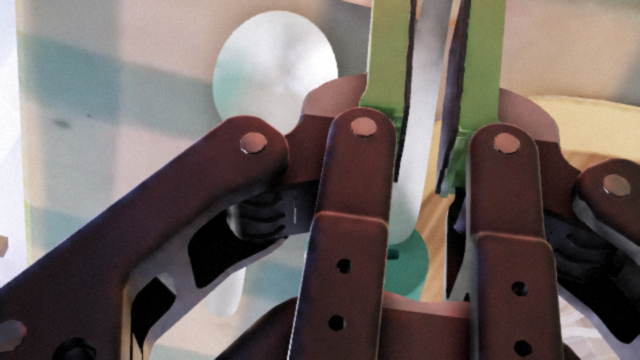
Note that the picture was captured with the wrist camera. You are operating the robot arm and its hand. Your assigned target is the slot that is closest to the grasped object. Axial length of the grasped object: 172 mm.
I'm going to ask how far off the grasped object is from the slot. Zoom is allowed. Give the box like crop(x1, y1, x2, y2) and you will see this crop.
crop(290, 100, 520, 330)
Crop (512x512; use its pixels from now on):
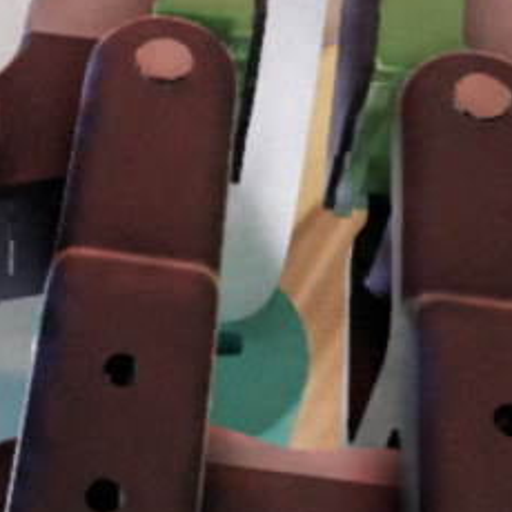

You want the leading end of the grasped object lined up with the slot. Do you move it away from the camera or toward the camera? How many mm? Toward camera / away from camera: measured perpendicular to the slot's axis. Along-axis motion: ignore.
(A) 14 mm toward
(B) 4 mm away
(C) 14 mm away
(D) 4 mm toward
D

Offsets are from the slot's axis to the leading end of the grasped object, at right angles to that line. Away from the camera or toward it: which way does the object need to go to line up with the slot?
toward

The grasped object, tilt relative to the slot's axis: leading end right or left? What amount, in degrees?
0°

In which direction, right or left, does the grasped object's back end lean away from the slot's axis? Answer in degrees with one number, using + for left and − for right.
0

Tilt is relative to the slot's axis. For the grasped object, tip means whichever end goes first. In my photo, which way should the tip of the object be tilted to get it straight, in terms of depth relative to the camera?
Toward the camera

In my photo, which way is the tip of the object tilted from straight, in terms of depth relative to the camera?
Away from the camera

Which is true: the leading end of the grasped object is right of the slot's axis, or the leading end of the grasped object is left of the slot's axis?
right
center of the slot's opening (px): x=172, y=339
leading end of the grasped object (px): x=213, y=319
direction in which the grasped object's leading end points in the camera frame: [-0.05, 0.63, 0.77]
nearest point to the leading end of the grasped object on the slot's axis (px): x=173, y=334
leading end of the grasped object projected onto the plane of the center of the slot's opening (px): x=212, y=324
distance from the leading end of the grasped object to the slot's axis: 6 mm
